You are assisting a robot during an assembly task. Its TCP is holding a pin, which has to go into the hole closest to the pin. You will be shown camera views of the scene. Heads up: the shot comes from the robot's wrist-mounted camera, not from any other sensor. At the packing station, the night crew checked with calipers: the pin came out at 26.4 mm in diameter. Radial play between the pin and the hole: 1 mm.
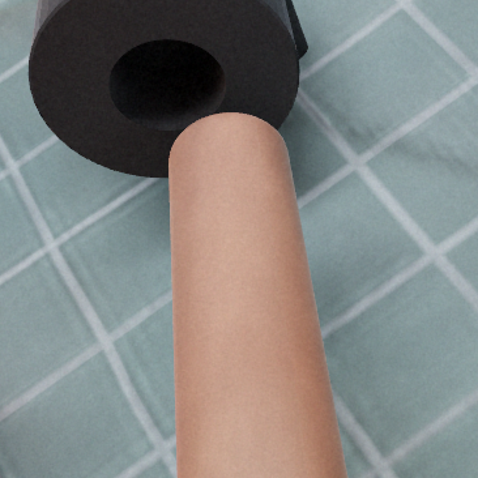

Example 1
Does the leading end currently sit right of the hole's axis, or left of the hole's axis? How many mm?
right, 13 mm
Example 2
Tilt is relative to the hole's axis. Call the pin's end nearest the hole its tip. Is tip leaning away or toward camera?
away
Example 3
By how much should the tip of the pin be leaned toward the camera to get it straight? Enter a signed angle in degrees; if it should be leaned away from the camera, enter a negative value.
2°
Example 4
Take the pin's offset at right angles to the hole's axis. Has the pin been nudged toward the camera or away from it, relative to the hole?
Toward it
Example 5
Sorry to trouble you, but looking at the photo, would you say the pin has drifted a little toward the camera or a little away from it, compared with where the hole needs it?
toward
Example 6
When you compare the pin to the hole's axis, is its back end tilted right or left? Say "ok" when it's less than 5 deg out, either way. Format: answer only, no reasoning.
ok
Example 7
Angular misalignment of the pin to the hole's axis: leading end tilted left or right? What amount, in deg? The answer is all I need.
right, 1 deg
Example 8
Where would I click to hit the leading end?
(227, 151)
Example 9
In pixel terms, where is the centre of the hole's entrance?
(168, 87)
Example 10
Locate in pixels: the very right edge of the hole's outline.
(226, 83)
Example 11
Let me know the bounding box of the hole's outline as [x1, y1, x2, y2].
[108, 39, 225, 130]
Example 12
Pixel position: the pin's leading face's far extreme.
(229, 189)
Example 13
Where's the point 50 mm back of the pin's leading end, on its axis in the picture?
(247, 341)
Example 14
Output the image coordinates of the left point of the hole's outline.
(109, 91)
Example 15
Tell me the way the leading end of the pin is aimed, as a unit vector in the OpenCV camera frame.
[-0.12, -0.73, 0.68]
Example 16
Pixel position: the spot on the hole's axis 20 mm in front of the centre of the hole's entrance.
(170, 144)
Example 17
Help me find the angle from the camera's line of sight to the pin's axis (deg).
43 deg
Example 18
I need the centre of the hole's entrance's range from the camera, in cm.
18.7 cm
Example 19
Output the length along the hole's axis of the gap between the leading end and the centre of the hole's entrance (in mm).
25 mm
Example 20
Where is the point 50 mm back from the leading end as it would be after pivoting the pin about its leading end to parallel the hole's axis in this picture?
(251, 345)
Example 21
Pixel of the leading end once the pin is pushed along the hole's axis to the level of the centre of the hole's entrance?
(219, 81)
